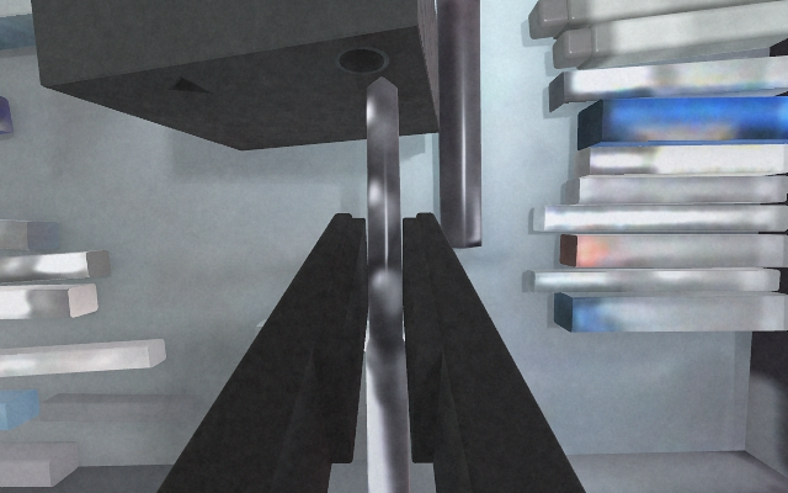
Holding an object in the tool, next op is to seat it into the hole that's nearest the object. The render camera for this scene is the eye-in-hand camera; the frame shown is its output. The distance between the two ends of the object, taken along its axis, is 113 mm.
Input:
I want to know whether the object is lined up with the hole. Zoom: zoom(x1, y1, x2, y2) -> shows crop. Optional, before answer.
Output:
zoom(330, 20, 500, 190)
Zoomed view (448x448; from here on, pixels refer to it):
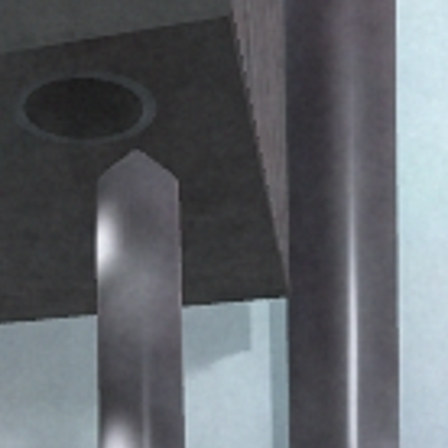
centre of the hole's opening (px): (84, 110)
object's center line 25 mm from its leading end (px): (141, 407)
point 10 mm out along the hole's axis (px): (88, 218)
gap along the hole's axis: 3.8 mm
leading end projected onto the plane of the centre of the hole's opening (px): (135, 112)
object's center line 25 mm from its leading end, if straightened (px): (146, 414)
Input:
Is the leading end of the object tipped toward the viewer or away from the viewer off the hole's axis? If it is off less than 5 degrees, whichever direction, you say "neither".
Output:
away
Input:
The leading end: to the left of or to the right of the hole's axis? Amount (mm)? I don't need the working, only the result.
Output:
right, 4.9 mm
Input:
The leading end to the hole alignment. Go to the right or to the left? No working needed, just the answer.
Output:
left
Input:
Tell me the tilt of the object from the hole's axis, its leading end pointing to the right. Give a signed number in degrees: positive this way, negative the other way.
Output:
1
